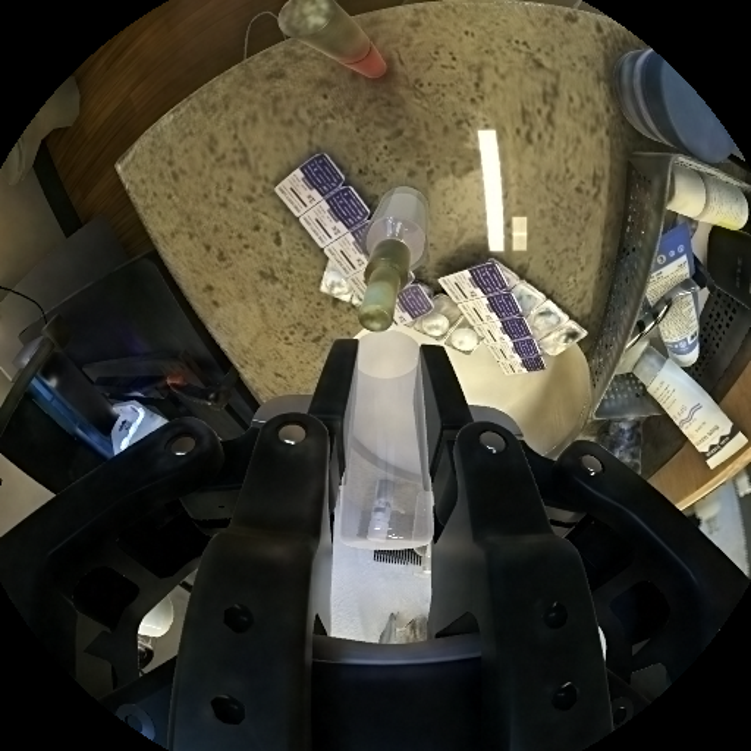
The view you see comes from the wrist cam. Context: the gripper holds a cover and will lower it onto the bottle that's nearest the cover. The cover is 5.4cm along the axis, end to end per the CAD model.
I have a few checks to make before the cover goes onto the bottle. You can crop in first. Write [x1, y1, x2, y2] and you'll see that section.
[240, 290, 470, 520]
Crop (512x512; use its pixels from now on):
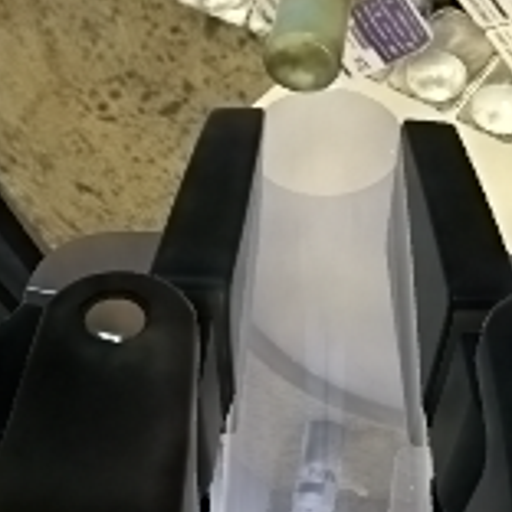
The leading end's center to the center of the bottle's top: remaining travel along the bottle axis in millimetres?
14.0 mm
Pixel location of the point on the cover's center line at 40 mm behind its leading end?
x=325, y=429
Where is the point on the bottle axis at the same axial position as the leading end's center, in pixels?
x=283, y=130
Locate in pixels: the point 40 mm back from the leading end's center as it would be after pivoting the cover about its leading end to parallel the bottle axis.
x=268, y=424
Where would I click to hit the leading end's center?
x=325, y=145
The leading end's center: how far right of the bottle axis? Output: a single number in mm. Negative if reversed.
6.0
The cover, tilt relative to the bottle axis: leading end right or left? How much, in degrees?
left, 8 deg
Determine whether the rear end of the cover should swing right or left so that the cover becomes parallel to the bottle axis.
left
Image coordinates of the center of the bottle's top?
x=300, y=66
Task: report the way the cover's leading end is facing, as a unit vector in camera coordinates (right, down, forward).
[0.02, -0.76, 0.65]
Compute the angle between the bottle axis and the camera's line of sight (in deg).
40 deg
